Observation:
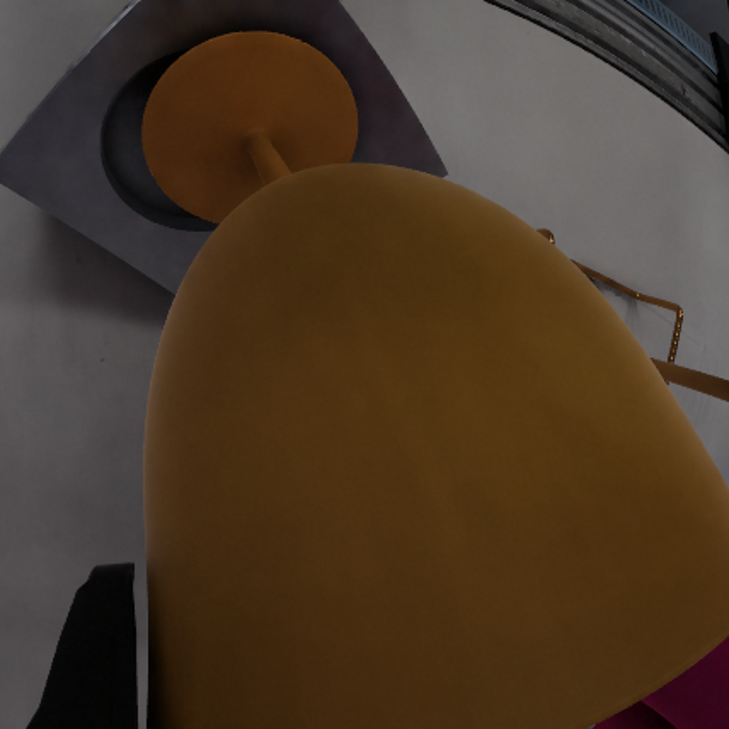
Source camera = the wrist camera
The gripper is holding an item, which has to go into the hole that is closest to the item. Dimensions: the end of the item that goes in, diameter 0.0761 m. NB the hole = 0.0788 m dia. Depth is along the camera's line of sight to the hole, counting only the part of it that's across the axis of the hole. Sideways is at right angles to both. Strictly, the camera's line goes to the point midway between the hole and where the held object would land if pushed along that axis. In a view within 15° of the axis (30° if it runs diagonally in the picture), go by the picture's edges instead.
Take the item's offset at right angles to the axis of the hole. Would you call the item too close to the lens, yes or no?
Yes
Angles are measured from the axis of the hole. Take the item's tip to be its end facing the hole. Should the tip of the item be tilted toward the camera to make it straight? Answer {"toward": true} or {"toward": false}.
{"toward": true}
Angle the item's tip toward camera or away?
toward
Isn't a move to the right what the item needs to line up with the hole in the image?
No
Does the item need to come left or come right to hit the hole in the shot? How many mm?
Left, 16.8 mm
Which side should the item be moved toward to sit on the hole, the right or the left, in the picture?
left
